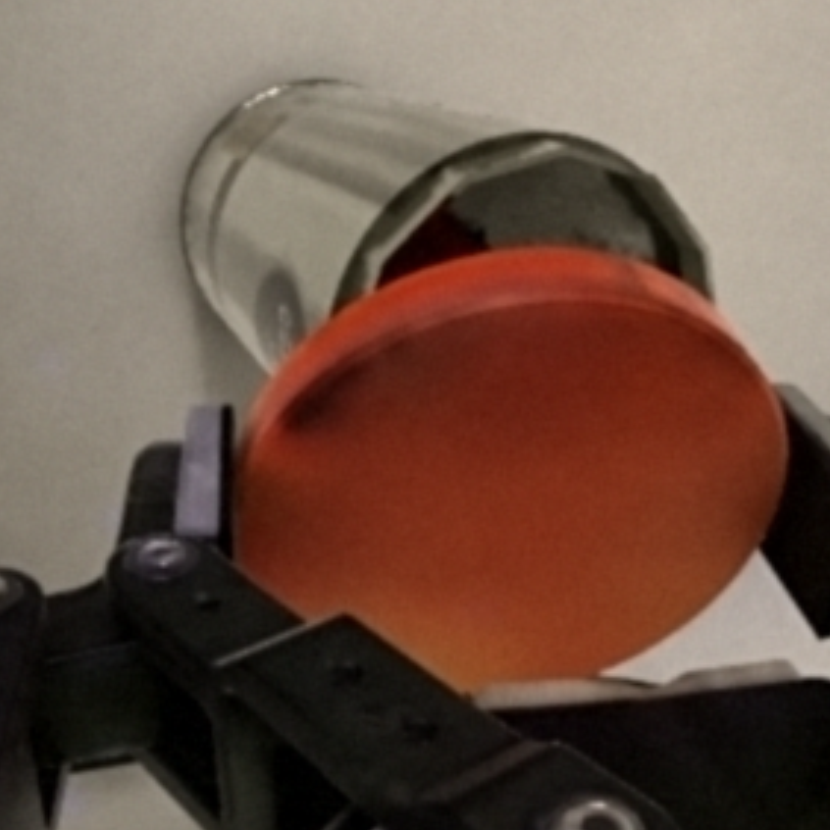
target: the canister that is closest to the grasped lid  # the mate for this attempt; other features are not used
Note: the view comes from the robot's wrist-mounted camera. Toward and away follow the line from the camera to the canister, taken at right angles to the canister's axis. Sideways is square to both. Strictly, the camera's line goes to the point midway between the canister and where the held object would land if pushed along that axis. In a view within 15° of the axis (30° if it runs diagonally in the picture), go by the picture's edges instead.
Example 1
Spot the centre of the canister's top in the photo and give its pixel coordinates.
(551, 360)
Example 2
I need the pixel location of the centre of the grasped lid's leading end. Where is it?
(505, 481)
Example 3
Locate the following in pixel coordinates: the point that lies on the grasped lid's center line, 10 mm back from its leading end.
(519, 532)
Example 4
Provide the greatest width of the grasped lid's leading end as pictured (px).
538 px
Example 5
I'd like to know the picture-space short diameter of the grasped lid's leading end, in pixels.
387 px
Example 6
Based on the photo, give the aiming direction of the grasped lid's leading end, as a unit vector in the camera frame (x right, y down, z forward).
[-0.03, -0.56, 0.83]
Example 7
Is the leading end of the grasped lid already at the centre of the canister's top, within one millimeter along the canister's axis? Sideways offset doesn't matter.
No
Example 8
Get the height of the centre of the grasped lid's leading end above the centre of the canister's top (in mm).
25 mm
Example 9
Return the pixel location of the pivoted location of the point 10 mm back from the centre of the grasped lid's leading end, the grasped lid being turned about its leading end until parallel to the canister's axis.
(538, 510)
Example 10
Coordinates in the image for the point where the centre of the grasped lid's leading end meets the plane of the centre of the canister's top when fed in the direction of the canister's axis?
(437, 421)
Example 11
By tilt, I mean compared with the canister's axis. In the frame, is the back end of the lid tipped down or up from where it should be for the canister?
down
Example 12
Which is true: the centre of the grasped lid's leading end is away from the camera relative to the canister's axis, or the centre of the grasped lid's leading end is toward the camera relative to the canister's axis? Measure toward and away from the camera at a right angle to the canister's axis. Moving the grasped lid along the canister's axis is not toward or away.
Toward
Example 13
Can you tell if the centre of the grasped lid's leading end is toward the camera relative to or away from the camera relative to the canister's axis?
Toward
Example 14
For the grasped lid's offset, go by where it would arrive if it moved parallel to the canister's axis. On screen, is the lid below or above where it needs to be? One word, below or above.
below
